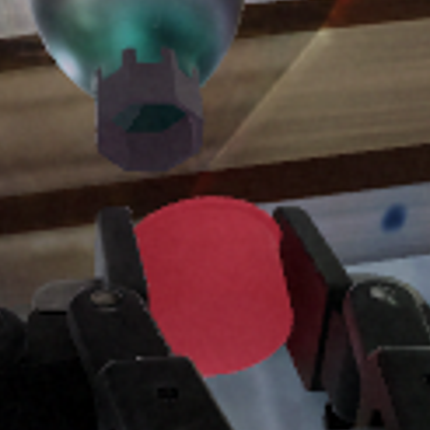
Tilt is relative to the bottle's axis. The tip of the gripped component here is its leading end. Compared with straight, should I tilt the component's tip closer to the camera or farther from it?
Closer to the camera.

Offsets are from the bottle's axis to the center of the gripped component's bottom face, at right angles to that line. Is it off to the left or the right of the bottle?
right
